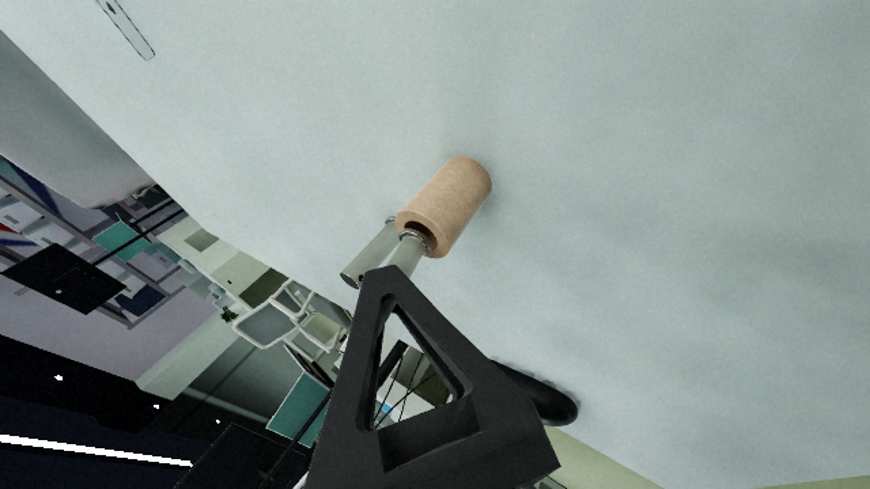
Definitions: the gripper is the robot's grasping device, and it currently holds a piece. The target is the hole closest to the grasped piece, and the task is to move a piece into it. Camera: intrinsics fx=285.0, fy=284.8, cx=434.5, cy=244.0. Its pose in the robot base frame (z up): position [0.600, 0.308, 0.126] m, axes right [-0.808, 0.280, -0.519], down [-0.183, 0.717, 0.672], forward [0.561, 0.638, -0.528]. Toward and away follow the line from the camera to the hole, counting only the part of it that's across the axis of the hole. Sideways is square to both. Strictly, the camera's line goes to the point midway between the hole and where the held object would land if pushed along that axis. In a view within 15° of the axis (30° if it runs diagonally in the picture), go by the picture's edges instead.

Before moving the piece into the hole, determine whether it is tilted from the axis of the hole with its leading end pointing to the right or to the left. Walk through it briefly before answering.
Leading end at (416, 239)
10 mm back along its center line: (407, 255)
If it were straight, that would be at (405, 253)
The difference has a component of 3.0 px to the right
At about 2.02 px/mm, that's 3.0 / 2.02 = 1.5 mm
Its back end leans asin(1.5 / 10) = 9° that way, so its leading end points to the left
So: Left
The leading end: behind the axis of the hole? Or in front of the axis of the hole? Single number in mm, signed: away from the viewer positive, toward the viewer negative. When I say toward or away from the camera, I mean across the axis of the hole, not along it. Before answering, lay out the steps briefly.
Leading end at (416, 239), hole at (420, 236)
Gap along the axis ≈ 1.4 mm
Pushed straight in, it lands at (418, 238)
Its miss has a component of 3.0 px away from the viewer
Scale that way ≈ 1.01 px/mm
Offset = 3.0 / 1.01 = 3.0 mm
So: +3.0
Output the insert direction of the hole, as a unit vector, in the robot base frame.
[0.00, 0.00, -1.00]
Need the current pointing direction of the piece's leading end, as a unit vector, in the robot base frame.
[0.10, -0.10, -0.99]
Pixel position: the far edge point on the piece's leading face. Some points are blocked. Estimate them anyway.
(411, 246)
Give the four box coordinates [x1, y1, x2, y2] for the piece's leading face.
[401, 227, 432, 251]
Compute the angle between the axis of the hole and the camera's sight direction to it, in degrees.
59
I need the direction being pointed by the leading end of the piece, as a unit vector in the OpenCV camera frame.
[0.40, -0.76, 0.51]
